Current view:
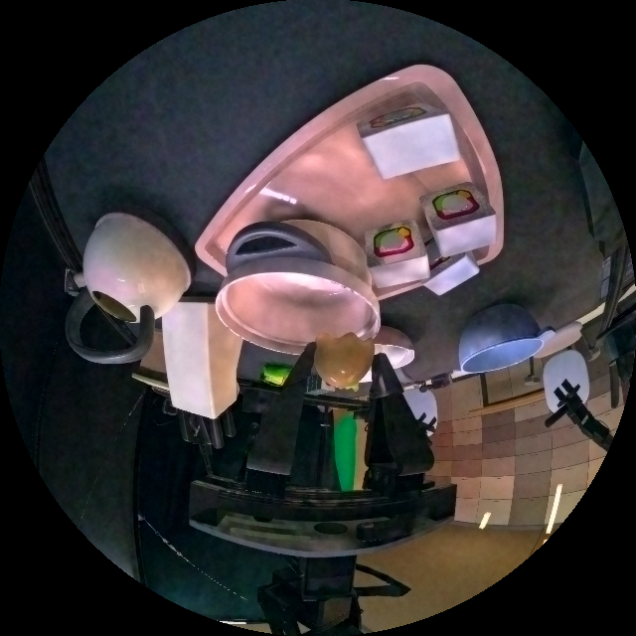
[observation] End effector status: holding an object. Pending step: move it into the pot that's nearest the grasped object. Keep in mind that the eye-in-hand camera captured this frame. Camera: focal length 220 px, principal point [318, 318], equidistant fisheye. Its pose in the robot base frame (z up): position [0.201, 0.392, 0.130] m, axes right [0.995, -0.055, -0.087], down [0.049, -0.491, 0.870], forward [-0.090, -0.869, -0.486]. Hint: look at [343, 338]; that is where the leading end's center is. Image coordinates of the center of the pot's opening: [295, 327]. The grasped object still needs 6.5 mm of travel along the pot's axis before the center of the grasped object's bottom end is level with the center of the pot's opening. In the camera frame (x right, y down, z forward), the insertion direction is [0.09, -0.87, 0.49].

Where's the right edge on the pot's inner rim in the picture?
[375, 334]
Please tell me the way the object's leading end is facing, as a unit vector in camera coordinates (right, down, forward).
[0.20, -0.88, 0.42]
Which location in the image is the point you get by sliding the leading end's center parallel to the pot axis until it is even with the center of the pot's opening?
[344, 329]
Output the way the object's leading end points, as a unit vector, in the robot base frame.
[0.12, 0.06, -0.99]
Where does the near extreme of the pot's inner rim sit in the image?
[289, 274]
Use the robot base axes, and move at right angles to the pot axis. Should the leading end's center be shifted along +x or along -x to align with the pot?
-x
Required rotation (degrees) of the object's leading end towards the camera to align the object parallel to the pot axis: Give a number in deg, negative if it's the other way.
-4.0
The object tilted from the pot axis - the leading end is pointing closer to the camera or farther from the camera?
closer
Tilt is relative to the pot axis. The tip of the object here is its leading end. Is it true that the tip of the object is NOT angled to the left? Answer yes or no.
yes
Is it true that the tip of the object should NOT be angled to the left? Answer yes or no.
no
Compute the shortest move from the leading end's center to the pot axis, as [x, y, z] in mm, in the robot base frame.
[-33.7, -0.3, 0.0]
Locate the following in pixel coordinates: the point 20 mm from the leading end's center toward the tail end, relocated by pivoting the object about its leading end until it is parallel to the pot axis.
[342, 366]
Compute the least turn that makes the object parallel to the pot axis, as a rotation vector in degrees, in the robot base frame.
[-3, 7, 0]
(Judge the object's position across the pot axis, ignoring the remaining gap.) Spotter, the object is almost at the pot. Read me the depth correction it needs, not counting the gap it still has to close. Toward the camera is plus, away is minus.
-3.3 mm
